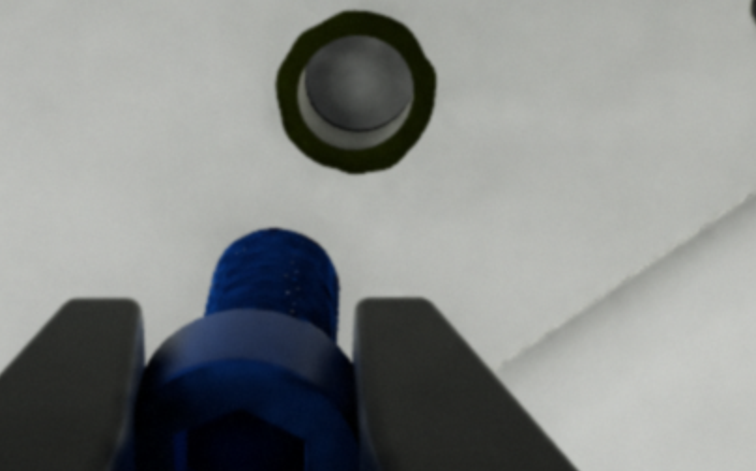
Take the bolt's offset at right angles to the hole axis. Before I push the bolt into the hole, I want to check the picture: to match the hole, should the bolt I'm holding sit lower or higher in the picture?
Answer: higher

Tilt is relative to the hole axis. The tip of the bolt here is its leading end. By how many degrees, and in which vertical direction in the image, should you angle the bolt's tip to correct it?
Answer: 6° down

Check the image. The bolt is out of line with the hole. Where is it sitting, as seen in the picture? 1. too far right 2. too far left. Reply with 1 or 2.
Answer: 2
